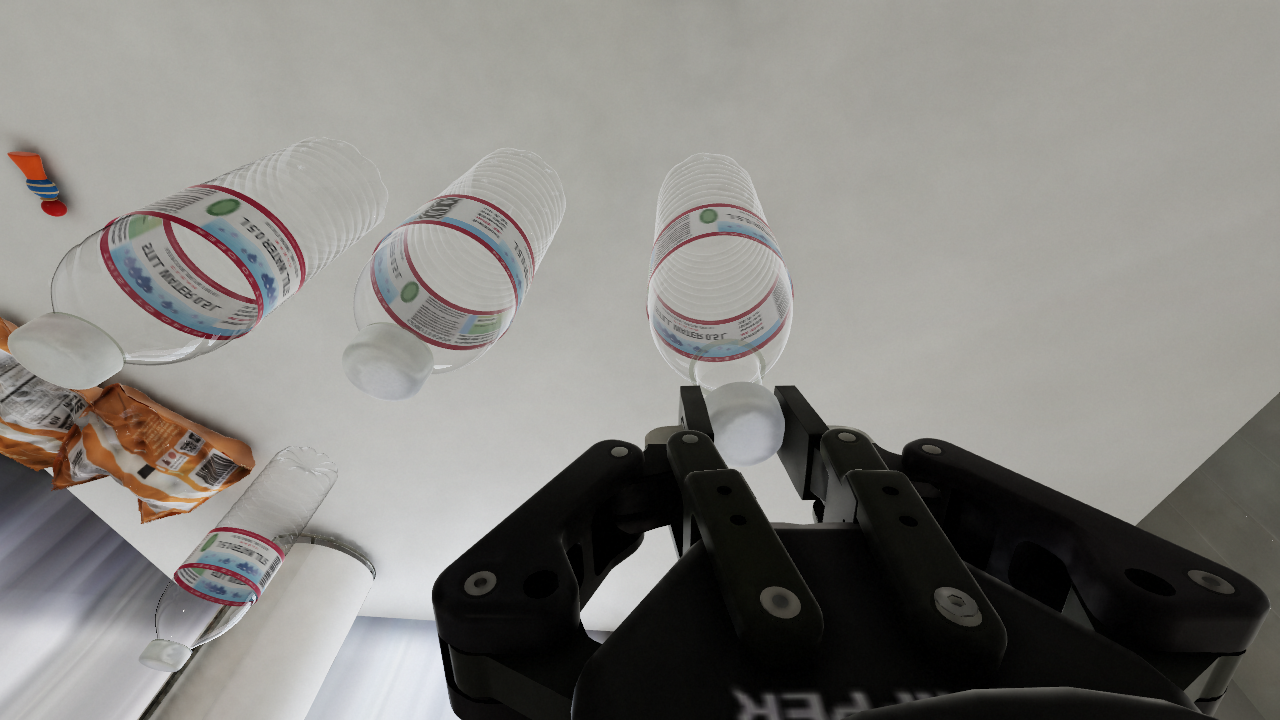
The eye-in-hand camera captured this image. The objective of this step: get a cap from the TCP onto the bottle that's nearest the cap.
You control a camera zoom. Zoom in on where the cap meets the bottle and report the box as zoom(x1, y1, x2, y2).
zoom(670, 350, 800, 480)
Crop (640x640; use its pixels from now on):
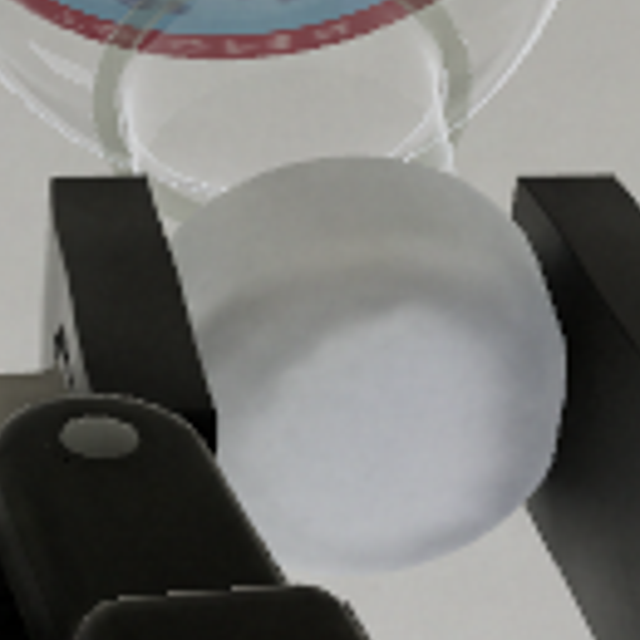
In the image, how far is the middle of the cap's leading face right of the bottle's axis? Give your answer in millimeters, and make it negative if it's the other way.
1.5
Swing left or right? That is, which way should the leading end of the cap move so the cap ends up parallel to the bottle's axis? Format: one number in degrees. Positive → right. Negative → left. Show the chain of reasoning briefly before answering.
Leading end at [335, 322]
10 mm back along its center line: [360, 414]
If it were straight, that would be at [351, 428]
The difference has a component of 10.4 px right
At about 15.43 px/mm, that's 10.4 / 15.43 = 0.7 mm
Its rear end leans asin(0.7 / 10) = 4° that way, so its leading end points left
Answer: 4
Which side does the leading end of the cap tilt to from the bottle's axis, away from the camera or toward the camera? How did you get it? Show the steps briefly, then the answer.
Leading end at [335, 322]
10 mm back along its center line: [360, 414]
If it were straight, that would be at [351, 428]
The difference has a component of 12.3 px toward the camera
At about 10.52 px/mm, that's 12.3 / 10.52 = 1.2 mm
Its rear end leans asin(1.2 / 10) = 7° that way, so its leading end points away from the camera
Answer: Away
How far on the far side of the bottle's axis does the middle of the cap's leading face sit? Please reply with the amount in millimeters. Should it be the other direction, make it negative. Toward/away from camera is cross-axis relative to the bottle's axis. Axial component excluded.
5.9
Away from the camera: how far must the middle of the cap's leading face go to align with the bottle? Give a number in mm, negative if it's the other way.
-5.9
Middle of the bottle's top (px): [293, 192]
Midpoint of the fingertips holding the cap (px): [318, 296]
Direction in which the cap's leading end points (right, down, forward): [0.01, -0.50, 0.86]
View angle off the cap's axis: 38°
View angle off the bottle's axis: 41°
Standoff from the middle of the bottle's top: 7.4 mm
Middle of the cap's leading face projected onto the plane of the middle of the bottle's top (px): [324, 250]
